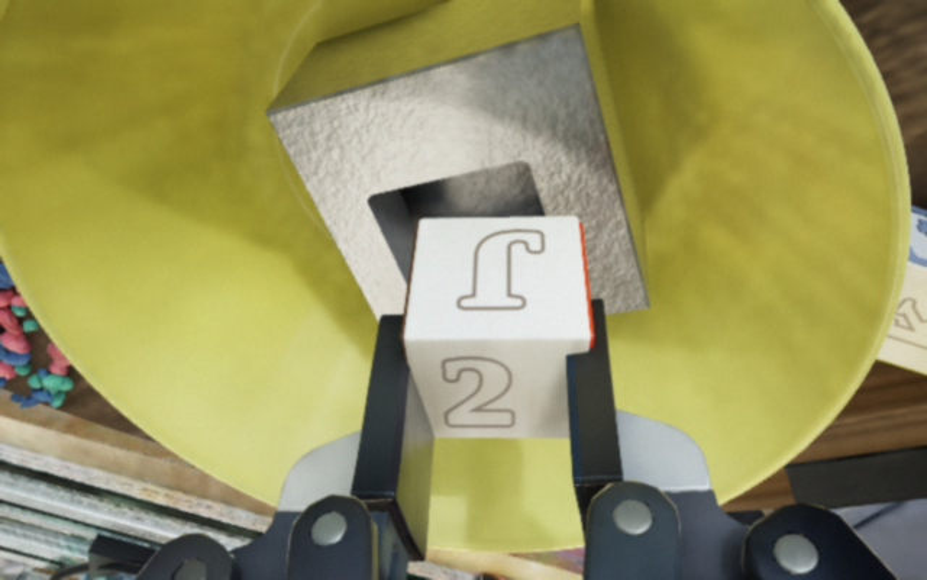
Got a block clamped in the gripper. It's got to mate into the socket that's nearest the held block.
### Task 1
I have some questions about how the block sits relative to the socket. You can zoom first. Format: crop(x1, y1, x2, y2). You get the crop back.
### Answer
crop(290, 0, 790, 500)
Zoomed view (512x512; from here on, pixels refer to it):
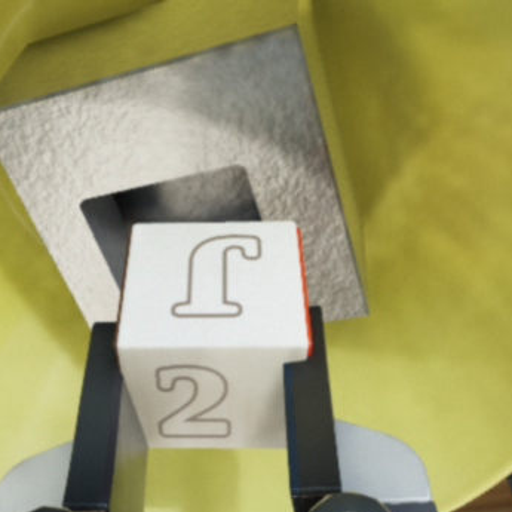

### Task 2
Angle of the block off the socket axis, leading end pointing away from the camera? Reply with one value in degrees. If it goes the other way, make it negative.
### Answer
-5.4

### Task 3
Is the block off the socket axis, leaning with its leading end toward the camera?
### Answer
Yes

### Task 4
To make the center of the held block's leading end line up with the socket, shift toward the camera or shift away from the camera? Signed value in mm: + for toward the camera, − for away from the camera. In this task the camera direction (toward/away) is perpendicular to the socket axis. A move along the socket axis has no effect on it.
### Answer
-7

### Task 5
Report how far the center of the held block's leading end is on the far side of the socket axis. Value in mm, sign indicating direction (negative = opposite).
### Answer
-7

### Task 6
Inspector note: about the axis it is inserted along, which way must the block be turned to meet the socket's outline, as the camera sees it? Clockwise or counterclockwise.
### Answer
counterclockwise

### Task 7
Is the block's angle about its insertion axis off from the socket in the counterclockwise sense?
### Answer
No.

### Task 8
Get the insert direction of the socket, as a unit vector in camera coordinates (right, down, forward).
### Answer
[0.14, -0.64, 0.76]

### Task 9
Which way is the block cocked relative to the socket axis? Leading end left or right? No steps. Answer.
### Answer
Left

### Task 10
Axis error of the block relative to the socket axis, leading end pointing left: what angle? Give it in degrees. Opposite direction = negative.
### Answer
6.3

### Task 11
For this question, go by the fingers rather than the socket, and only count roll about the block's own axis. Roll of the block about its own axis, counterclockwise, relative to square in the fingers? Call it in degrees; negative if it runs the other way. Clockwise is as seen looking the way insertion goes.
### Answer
-7.0

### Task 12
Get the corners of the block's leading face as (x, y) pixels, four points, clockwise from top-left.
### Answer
(127, 221), (299, 219), (291, 327), (142, 328)

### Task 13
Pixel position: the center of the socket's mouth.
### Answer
(184, 250)

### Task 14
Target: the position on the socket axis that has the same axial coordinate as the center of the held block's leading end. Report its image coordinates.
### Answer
(174, 295)

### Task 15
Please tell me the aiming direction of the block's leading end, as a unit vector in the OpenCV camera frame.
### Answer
[0.05, -0.72, 0.69]

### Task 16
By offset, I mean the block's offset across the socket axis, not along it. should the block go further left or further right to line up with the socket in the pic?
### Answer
further left

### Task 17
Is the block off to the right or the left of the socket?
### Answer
It's off to the right.

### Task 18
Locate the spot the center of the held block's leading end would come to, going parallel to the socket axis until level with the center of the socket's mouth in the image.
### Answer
(222, 233)

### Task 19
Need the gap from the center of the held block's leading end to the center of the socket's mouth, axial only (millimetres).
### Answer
15 mm

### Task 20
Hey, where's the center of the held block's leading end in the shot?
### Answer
(215, 277)

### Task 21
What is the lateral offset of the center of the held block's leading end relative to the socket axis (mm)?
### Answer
10 mm
